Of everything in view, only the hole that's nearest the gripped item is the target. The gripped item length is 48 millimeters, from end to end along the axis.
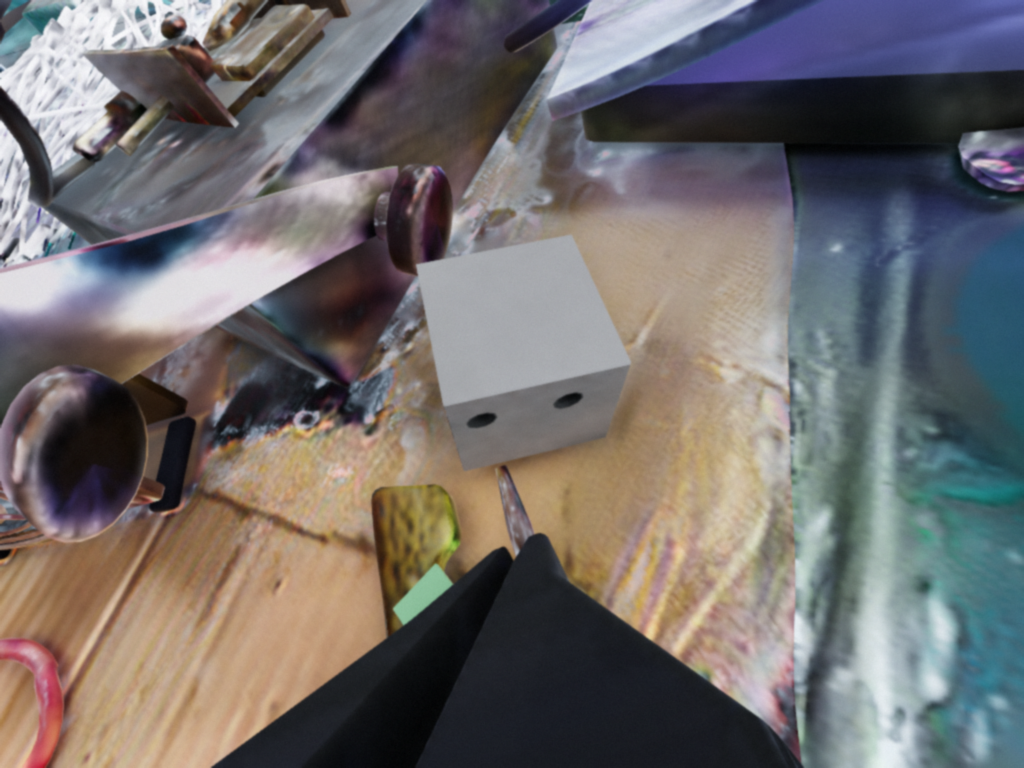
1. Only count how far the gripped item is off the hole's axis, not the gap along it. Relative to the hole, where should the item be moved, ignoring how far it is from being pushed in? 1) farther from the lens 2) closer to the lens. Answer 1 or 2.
1

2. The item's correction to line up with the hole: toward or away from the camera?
Away

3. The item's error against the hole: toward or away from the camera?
Toward

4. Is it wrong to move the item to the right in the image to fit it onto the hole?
Yes

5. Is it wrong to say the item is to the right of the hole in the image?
No

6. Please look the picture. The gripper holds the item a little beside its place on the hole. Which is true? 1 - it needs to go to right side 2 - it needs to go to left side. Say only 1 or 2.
2

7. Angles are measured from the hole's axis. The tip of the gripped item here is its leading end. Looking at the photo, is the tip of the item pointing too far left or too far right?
It's pointing too far left.

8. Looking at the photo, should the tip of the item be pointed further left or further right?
It should be pointed further right.

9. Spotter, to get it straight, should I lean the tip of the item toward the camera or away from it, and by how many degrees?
Away from the camera, 2.9°

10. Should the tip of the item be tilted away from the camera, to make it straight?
Yes
